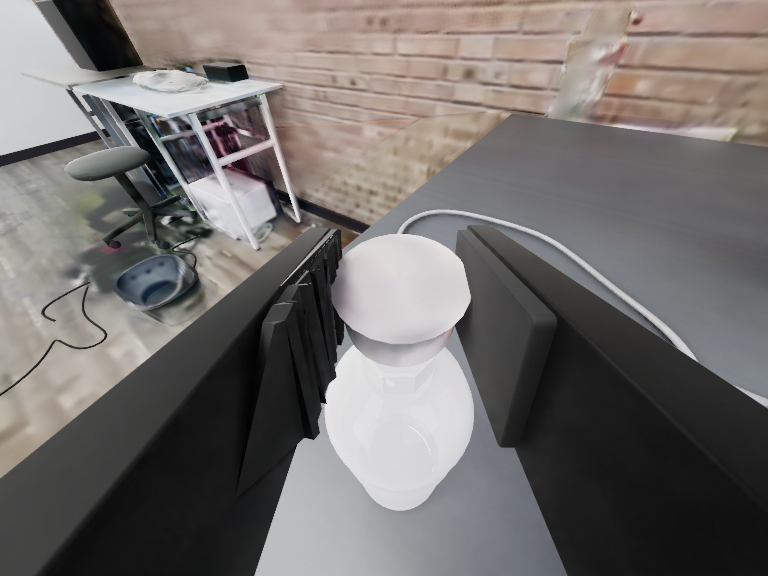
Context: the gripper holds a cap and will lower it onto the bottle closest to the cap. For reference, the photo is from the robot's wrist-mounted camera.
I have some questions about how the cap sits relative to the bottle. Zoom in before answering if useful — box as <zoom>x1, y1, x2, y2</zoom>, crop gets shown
<zoom>310, 230, 490, 410</zoom>
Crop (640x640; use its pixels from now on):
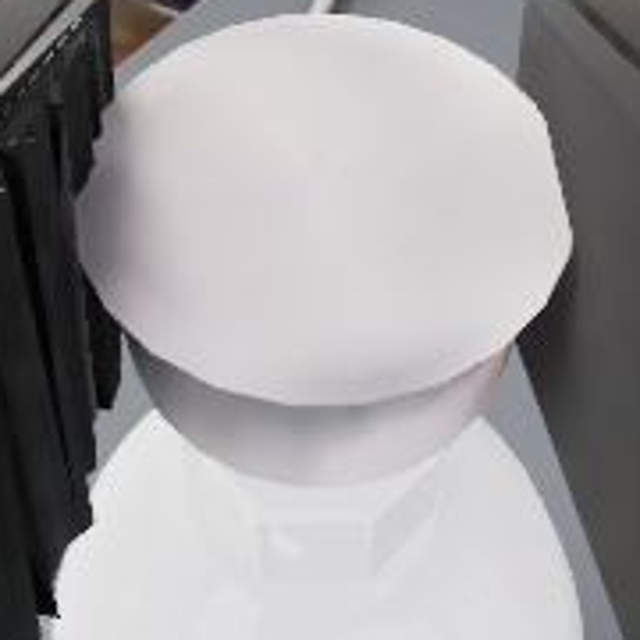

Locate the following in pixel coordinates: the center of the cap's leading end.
[317, 305]

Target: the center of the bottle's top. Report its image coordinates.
[312, 399]

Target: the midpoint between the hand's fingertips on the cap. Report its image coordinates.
[314, 156]

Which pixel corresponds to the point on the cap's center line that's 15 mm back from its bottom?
[319, 191]

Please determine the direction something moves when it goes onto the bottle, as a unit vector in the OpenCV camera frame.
[0.04, 0.68, 0.74]

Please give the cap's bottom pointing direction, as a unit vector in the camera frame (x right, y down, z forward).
[0.03, 0.62, 0.79]

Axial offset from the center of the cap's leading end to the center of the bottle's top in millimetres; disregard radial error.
15.5 mm

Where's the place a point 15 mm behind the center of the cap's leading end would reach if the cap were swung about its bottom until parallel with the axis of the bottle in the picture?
[317, 179]

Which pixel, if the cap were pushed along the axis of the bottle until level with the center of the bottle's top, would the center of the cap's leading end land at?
[317, 403]

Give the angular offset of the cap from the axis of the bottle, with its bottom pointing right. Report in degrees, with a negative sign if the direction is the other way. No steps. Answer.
-1

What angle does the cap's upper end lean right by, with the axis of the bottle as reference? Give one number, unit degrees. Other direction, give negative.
+1

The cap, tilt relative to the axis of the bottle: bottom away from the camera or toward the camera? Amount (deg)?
Away, 4°

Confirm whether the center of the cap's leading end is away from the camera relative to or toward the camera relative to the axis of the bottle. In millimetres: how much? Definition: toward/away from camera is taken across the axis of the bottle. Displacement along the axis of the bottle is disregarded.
Toward, 0.4 mm

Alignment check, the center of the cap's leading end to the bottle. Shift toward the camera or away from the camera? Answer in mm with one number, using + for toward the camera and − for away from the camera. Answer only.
-0.4
